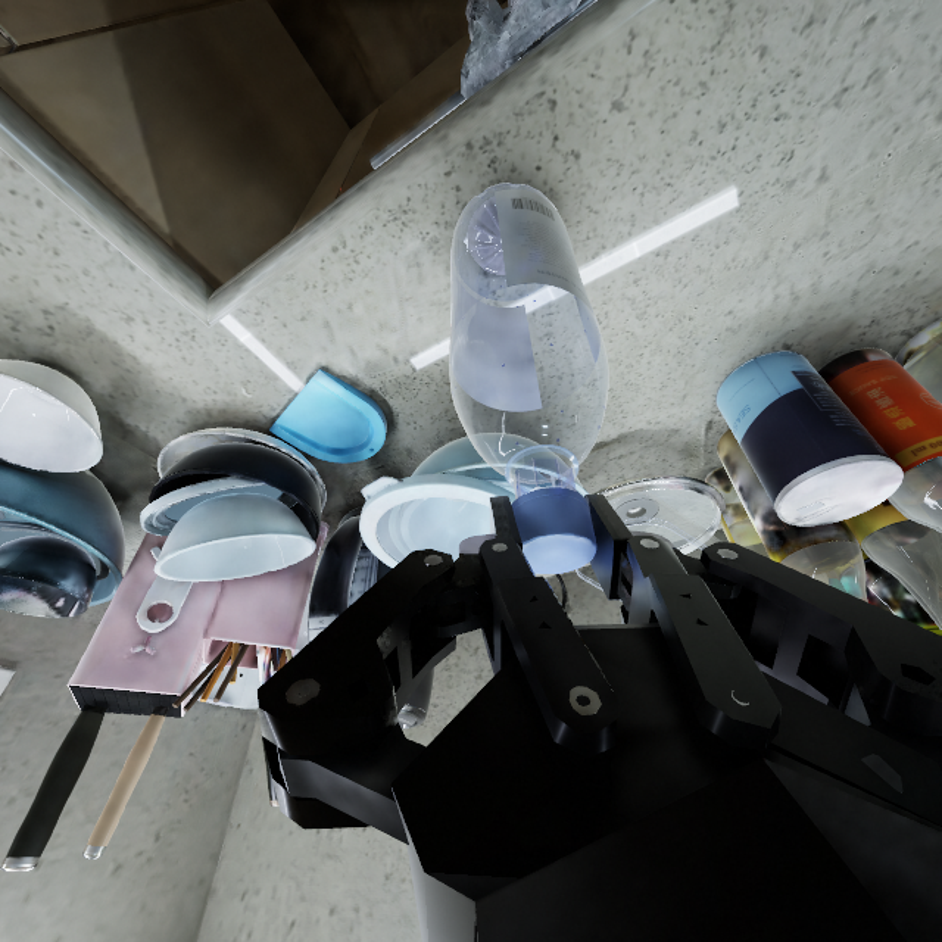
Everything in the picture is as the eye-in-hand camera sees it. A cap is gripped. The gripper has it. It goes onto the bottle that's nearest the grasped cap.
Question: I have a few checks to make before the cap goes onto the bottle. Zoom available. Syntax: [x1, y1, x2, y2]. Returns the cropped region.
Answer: [470, 440, 630, 600]
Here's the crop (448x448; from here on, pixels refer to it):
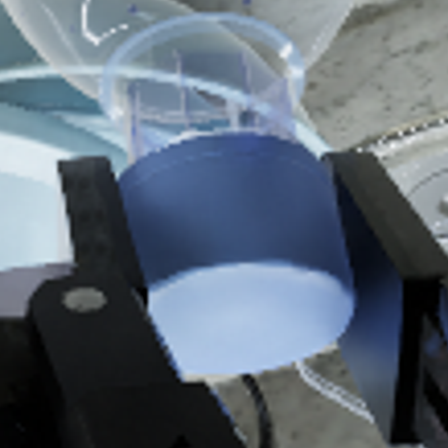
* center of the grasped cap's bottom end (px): [218, 199]
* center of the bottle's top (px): [215, 180]
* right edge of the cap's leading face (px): [333, 184]
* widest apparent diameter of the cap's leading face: 228 px
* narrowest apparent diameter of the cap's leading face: 126 px
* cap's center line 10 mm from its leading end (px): [228, 264]
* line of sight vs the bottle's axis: 54°
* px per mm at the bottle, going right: 7.2
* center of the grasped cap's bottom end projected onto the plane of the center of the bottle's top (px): [211, 157]

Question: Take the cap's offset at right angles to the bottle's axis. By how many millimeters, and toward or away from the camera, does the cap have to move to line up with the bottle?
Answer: 5.6 mm away from the camera.

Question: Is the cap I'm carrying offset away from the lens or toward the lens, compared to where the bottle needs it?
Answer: It's offset toward the lens.

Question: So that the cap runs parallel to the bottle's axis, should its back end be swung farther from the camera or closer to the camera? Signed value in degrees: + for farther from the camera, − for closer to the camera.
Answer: -1
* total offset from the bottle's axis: 5.6 mm
